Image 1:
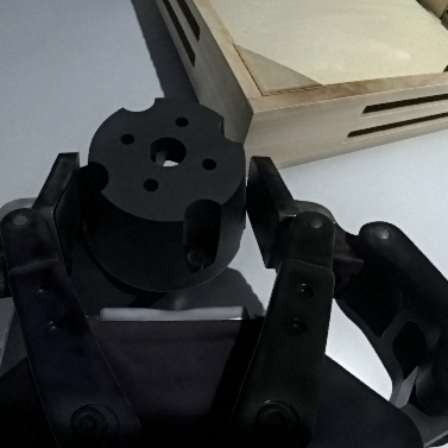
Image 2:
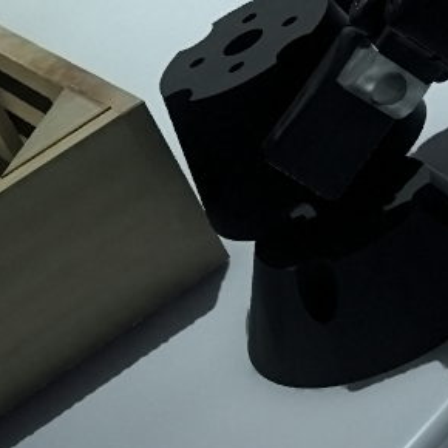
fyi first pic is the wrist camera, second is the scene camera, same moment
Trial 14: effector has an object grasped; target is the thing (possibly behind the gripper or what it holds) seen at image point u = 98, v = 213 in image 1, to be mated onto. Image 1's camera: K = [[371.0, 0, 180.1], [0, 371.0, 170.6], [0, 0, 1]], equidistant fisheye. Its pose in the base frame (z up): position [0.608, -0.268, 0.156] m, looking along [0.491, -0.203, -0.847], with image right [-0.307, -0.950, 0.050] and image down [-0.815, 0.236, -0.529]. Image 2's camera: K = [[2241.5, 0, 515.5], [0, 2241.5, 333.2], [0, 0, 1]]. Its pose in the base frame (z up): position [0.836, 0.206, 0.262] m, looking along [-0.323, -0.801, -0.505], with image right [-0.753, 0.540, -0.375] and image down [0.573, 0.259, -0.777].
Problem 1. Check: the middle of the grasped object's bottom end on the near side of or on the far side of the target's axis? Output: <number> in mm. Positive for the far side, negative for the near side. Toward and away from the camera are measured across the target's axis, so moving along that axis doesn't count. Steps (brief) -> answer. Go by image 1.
Image 1: lower end at [164, 213], target at [98, 213]
Image 2: lower end at [317, 161], target at [341, 210]
Let g be the gap along the axis, d the offset away from image 1's camera, and s the offset to the right in image 1
s ≈ 25.1 mm
In image 1 it looks -8.0 mm out along the axis: 0.45 g + 0.88 d - 0.17 s = -8.0
In image 2 it looks 13.9 mm out along the axis: 0.9 g - 0.1 d + 0.42 s = 13.9
Solving: g = 3.1 mm, d = -5.8 mm
So: -5.8
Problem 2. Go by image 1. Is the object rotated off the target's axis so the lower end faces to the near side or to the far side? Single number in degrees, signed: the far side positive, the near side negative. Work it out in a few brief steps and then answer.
Lower end at [164, 213]
30 mm back along its center line: [166, 166]
If it were straight, that would be at [165, 171]
The difference has a component of 5.6 px to the far side
At about 2.73 px/mm, that's 5.6 / 2.73 = 2.1 mm
Its top leans asin(2.1 / 30) = 4° that way, so its lower end points to the near side
So: -4
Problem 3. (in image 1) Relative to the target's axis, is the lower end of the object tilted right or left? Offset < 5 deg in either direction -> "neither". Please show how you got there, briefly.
Lower end at [164, 213]
30 mm back along its center line: [166, 166]
If it were straight, that would be at [165, 171]
The difference has a component of 2.2 px right
At about 3.18 px/mm, that's 2.2 / 3.18 = 0.7 mm
Its top leans asin(0.7 / 30) = 1° that way, so its lower end points left
So: neither
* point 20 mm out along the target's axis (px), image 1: [90, 188]
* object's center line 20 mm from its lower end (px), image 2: [278, 98]
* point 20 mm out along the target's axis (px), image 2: [307, 143]
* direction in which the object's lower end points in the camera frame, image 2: [0.44, 0.75, 0.50]
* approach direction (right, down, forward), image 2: [0.38, 0.78, 0.50]
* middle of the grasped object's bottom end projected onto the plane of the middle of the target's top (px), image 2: [322, 171]
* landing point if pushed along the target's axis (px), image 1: [164, 216]
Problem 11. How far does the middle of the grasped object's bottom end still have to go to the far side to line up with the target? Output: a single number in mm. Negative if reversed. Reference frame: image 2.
-25.8
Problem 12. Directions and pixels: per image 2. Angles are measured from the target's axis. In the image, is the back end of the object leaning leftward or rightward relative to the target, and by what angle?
Leftward, 4°
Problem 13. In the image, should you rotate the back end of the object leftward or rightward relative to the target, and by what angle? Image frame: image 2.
Rightward, 4°
